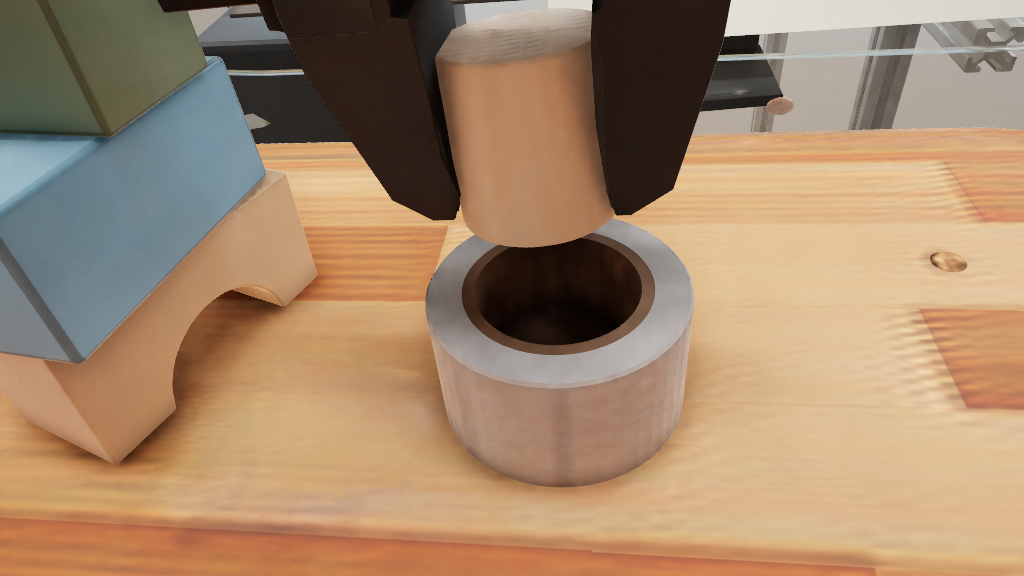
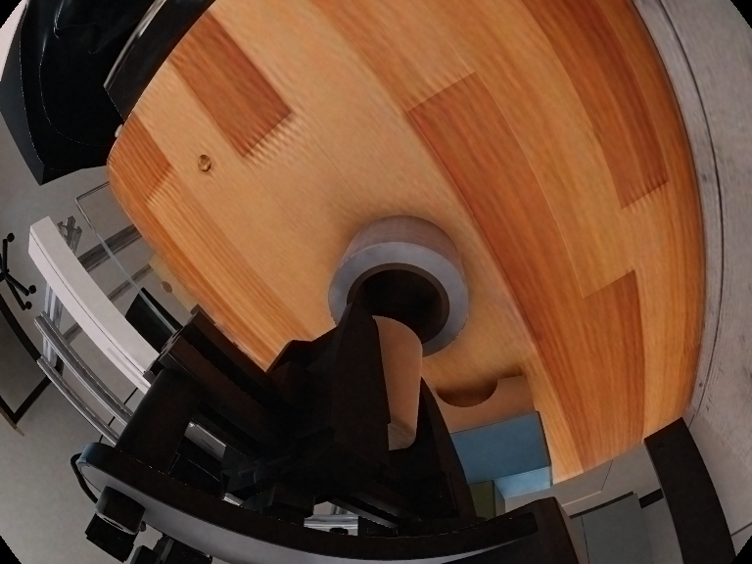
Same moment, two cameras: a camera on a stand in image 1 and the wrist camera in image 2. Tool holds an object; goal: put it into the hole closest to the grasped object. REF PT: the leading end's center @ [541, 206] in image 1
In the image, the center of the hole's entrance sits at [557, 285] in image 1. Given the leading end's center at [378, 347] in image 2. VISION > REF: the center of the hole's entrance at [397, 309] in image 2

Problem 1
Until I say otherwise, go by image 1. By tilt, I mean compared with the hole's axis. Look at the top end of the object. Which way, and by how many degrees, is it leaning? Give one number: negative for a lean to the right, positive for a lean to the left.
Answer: +4°
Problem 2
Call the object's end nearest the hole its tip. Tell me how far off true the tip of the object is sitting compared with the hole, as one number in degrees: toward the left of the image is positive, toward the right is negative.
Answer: -4°
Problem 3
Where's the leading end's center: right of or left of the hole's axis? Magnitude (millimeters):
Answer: left, 2.0 mm
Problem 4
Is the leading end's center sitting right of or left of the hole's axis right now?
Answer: left
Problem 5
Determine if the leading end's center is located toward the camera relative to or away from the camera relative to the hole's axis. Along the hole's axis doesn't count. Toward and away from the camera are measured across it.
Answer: away
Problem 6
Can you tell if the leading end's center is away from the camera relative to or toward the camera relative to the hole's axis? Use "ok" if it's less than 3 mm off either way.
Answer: away
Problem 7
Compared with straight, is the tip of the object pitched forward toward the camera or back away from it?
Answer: The tip is pitched forward toward the camera.
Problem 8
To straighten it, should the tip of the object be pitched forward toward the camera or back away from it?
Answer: The tip should be pitched back away from the camera.
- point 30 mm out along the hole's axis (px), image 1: [549, 135]
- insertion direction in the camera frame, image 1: [0.08, 0.76, 0.64]
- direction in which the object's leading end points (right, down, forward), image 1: [0.14, 0.81, 0.56]
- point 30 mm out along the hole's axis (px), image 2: [388, 376]
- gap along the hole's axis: 11.6 mm
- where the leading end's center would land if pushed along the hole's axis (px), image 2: [382, 324]
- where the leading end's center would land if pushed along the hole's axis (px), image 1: [544, 258]
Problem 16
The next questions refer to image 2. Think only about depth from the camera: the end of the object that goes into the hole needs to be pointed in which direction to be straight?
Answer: Away from the camera
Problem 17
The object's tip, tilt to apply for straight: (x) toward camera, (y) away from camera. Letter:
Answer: y
